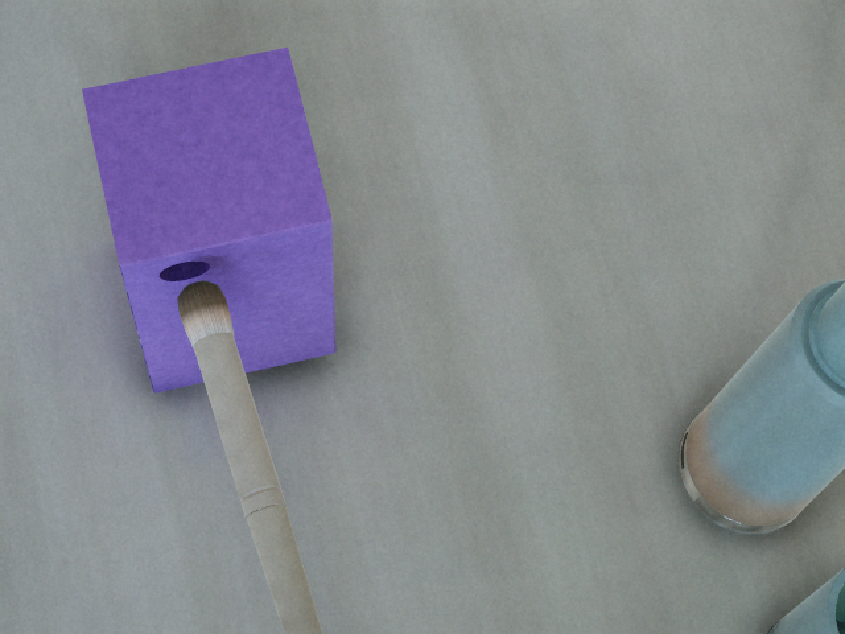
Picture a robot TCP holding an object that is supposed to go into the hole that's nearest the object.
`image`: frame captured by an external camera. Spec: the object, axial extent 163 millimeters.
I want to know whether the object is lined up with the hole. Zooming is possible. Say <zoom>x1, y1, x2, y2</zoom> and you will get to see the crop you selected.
<zoom>60, 160, 350, 450</zoom>
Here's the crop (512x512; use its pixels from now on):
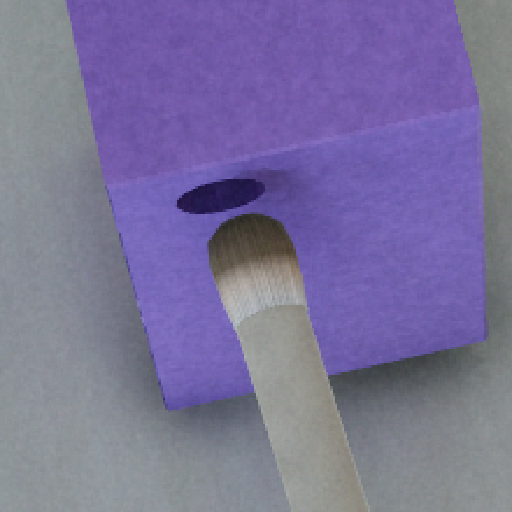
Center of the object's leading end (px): (240, 219)
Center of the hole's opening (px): (220, 196)
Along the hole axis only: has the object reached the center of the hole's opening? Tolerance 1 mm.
No
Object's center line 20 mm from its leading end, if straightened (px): (275, 373)
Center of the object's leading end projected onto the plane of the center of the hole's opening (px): (229, 172)
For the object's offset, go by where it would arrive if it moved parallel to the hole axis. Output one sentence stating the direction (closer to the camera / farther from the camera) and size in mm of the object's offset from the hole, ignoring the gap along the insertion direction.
The object is 6.3 mm closer to the camera.
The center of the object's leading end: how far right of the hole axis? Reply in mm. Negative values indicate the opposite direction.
+1.7
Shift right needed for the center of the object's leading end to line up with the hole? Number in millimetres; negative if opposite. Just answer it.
-1.7
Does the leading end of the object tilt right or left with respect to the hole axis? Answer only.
Left
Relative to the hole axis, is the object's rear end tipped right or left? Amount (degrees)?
4 degrees right
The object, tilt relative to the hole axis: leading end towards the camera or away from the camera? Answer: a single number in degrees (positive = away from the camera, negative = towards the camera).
-3
